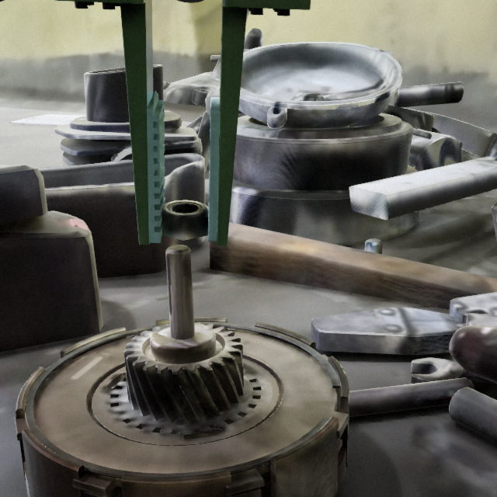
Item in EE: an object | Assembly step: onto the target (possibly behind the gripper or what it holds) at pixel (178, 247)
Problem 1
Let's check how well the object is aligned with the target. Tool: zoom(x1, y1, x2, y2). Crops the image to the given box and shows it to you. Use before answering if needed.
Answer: zoom(120, 180, 220, 280)
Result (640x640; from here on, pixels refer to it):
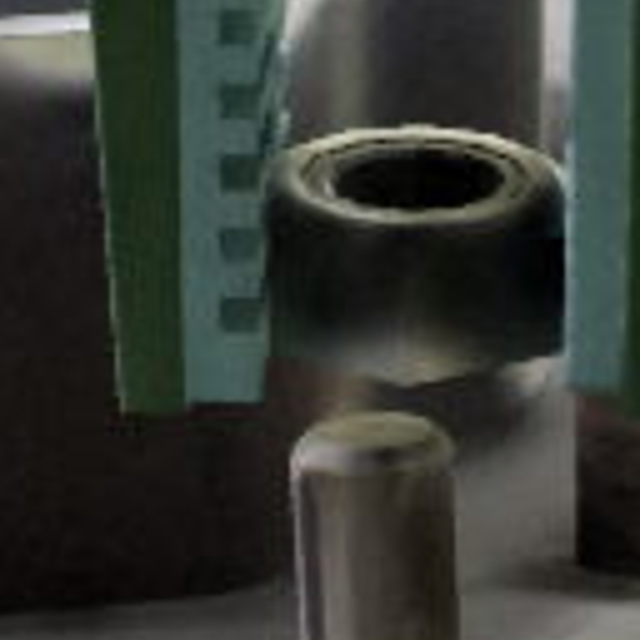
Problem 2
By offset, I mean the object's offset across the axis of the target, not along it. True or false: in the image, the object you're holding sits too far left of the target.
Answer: False
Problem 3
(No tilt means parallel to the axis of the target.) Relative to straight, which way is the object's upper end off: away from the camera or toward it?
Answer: Its upper end is off toward the camera.
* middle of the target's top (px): (371, 430)
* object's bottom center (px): (413, 317)
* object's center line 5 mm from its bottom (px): (413, 234)
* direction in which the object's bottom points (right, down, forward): [-0.04, 0.91, 0.41]
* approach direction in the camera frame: [0.02, 0.95, 0.30]
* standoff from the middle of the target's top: 6.9 mm
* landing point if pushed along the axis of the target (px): (419, 435)
